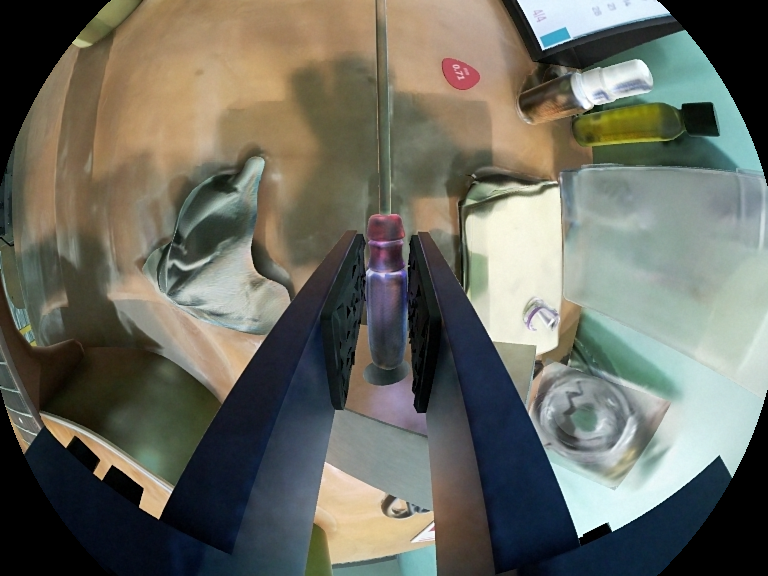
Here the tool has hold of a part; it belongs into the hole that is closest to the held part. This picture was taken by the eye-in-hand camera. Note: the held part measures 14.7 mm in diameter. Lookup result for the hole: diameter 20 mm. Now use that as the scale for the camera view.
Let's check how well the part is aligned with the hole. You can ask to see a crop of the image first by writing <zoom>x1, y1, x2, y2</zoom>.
<zoom>240, 190, 480, 430</zoom>
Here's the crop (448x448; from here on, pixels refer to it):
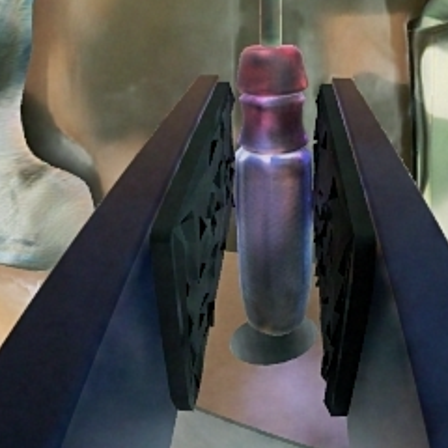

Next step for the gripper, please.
Tilt the part's rear end 8.2 degrees left and 3.4 degrees to the far side, pivoting on its leading end. Shift the part 3 mm to the far side. Then guide it straight in.

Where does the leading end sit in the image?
(276, 321)

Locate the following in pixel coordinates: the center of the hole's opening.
(273, 337)

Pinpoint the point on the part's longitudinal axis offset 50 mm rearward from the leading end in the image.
(272, 85)

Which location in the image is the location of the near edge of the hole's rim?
(278, 364)

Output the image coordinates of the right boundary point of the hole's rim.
(317, 327)

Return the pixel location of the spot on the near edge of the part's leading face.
(279, 338)

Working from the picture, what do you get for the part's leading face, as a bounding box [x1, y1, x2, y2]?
[247, 305, 305, 338]

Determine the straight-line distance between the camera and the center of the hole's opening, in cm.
11.6 cm

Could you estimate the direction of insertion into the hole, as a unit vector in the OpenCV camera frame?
[0.17, 0.94, 0.31]

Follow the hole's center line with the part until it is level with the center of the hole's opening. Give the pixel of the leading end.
(280, 342)

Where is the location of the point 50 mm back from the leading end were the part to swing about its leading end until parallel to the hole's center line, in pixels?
(231, 87)
